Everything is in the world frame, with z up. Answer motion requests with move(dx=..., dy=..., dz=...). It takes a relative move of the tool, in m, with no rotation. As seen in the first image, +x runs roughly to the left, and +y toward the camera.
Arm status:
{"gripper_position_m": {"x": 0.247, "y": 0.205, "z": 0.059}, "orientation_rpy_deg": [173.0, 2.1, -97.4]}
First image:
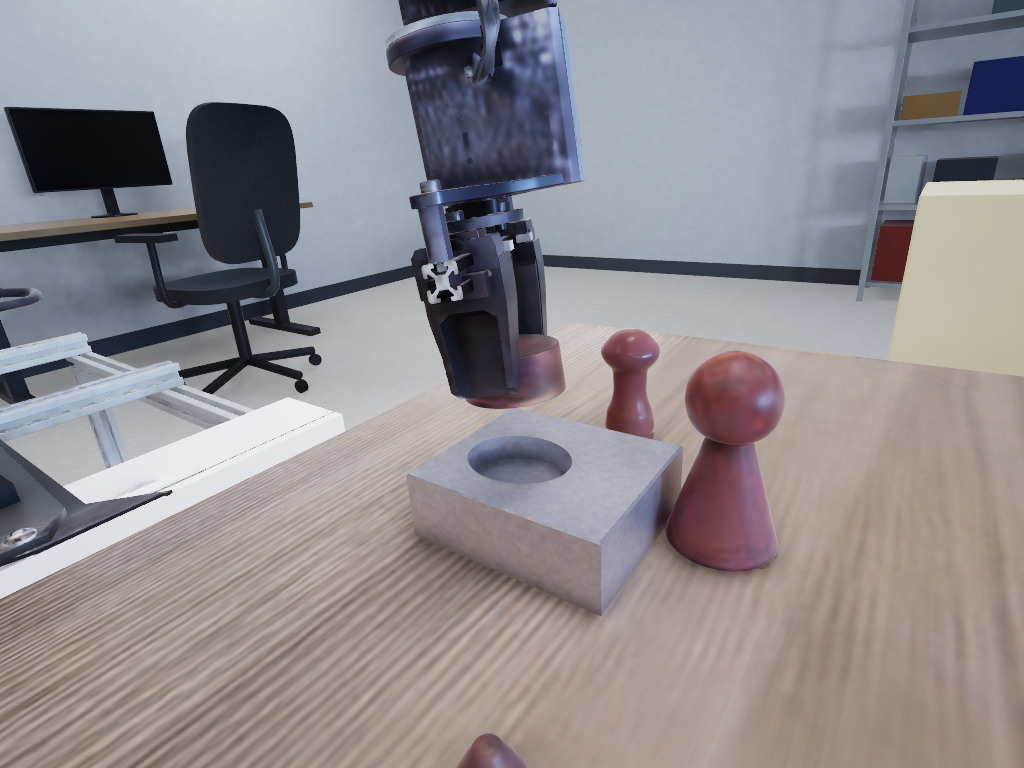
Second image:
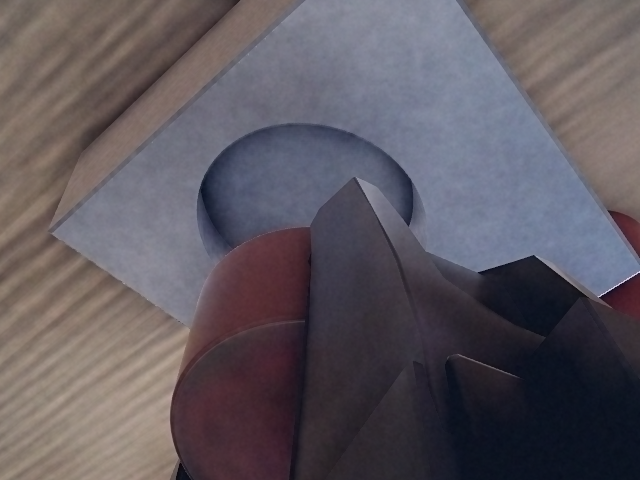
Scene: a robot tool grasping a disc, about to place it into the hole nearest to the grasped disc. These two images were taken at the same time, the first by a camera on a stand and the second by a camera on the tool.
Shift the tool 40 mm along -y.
move(dx=0.000, dy=-0.040, dz=0.000)
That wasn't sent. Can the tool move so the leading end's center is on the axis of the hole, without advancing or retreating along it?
move(dx=0.000, dy=0.000, dz=0.000)
